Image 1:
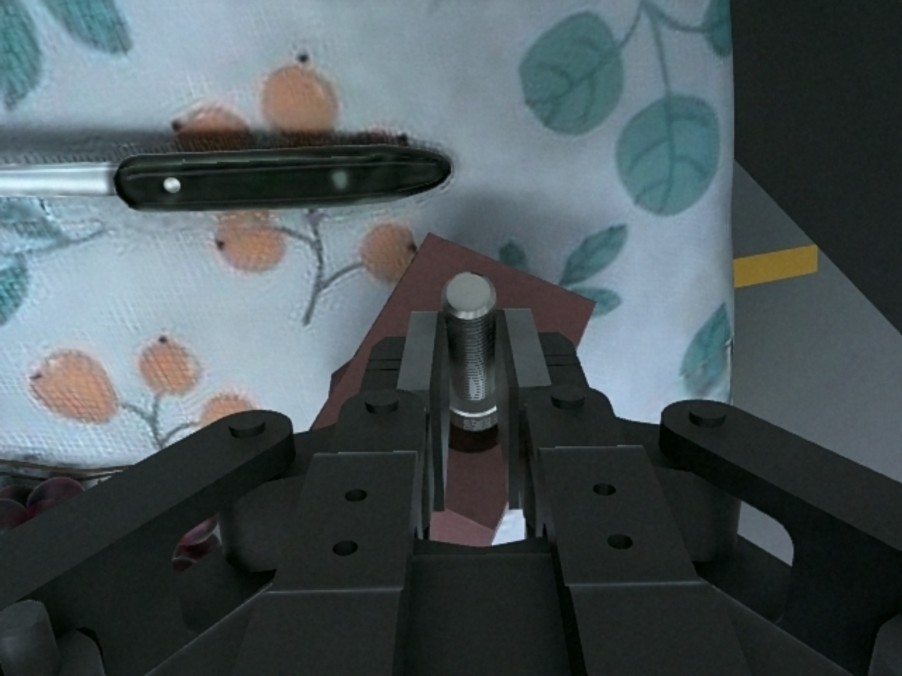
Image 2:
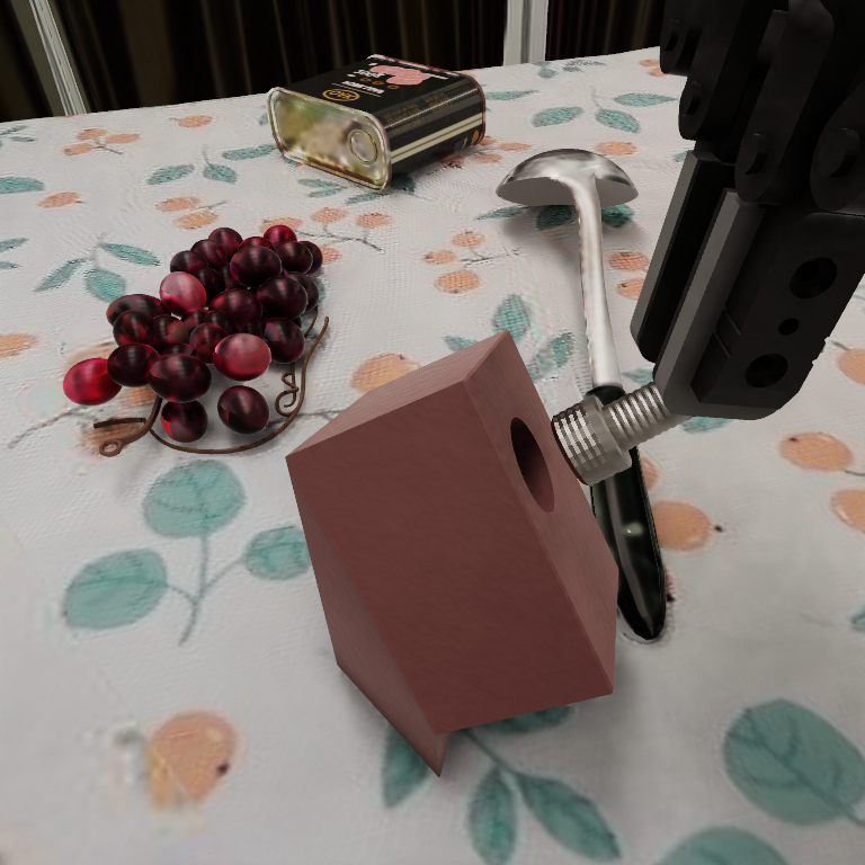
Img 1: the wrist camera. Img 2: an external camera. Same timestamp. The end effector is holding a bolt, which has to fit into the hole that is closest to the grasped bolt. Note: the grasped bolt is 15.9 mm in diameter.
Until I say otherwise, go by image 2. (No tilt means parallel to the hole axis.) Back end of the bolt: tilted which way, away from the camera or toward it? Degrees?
Away from the camera, 3°

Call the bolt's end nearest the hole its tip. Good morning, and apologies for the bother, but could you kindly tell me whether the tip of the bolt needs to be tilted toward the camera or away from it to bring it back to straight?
Away

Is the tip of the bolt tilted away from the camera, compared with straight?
No

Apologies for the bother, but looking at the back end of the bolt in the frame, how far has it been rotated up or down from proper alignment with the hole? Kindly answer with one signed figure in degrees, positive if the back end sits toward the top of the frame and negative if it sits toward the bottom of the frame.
+7°
